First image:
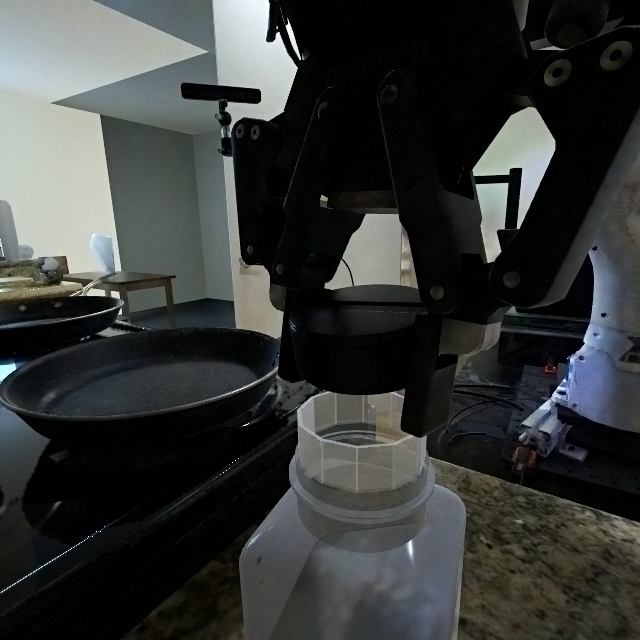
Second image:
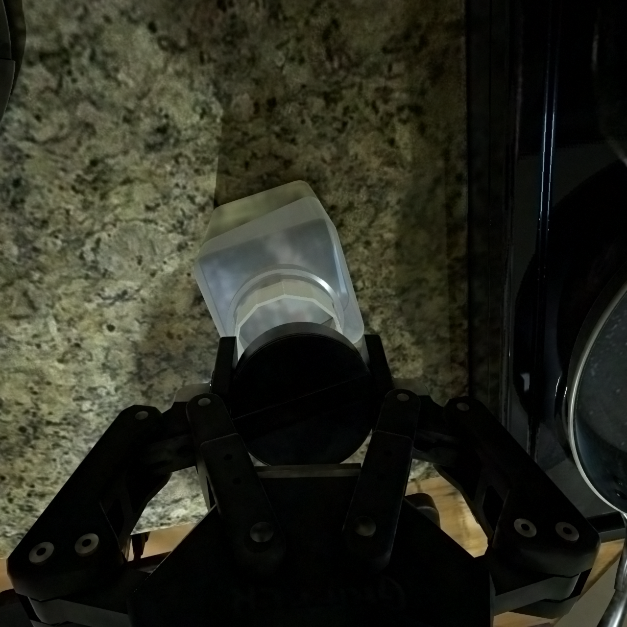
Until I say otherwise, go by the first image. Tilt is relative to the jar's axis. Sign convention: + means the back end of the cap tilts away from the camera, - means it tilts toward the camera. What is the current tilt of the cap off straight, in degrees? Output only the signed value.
-8.9

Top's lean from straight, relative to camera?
8.9° toward the camera.

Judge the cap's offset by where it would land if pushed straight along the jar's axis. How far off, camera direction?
8.4 mm too far from the camera.

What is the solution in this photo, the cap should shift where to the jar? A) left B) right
A

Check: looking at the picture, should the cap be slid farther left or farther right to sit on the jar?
Farther left

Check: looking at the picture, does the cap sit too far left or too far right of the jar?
Too far right

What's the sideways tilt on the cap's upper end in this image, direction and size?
Left, 4.7°
